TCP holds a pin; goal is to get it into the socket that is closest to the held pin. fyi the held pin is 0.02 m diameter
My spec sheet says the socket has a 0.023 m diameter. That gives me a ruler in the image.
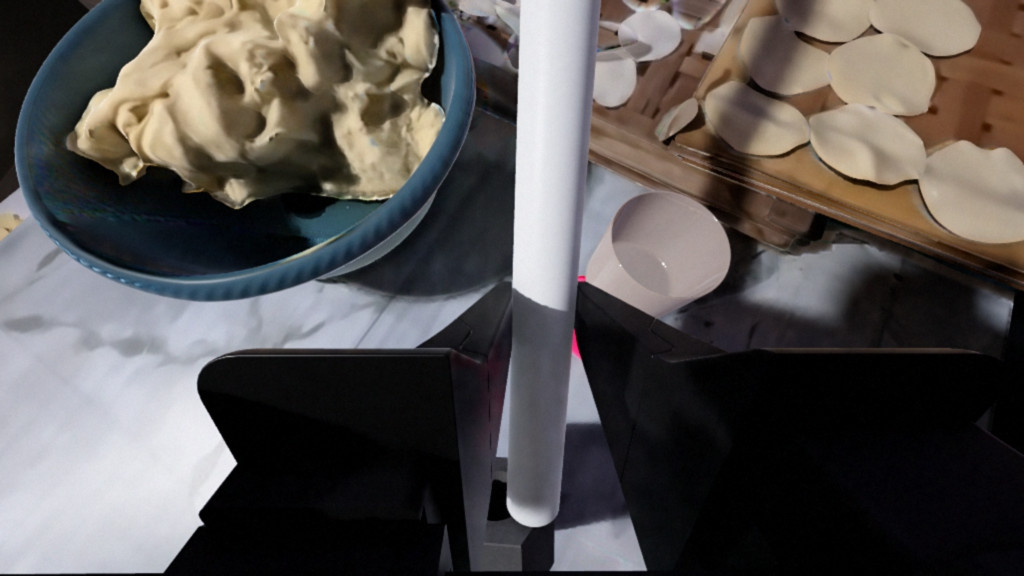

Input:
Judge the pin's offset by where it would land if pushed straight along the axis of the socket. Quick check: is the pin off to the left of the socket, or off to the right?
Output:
It's off to the right.

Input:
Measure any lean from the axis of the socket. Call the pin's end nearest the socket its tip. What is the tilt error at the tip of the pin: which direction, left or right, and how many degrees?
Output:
Left, 3.3°

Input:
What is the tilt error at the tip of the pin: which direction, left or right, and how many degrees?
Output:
Left, 3.3°

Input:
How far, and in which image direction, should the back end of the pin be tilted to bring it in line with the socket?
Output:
3.3° to the left

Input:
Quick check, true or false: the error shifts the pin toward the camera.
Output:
True

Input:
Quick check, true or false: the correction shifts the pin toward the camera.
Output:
False

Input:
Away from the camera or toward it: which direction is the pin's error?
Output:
Toward the camera.
